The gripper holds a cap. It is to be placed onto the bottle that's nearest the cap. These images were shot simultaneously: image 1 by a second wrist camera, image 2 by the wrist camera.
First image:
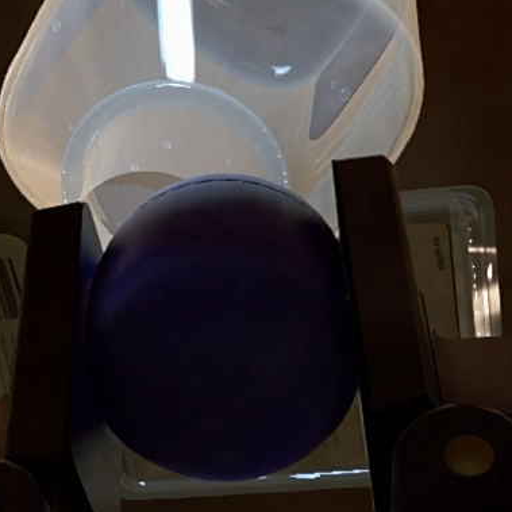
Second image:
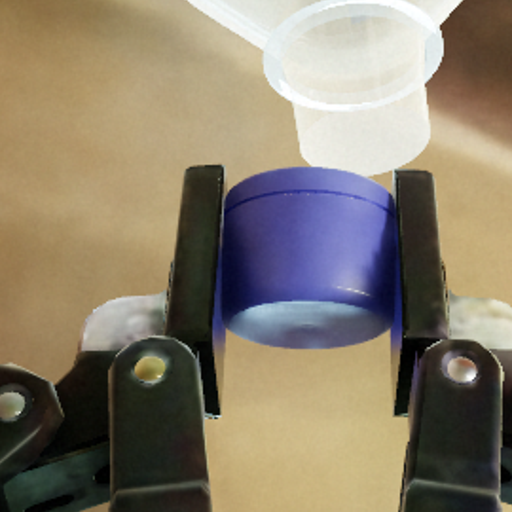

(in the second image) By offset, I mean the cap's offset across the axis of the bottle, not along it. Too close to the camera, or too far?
Too close.
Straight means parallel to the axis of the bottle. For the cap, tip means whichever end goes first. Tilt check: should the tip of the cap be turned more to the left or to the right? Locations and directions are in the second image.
left
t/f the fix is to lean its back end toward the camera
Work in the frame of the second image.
true
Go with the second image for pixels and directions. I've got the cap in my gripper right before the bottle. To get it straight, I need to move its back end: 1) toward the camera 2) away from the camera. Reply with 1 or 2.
1
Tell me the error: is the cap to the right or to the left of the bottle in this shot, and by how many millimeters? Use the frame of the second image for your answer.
To the left, 10.8 millimeters
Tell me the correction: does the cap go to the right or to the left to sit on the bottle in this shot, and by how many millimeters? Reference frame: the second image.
To the right, 10.8 millimeters
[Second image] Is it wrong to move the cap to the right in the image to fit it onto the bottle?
No
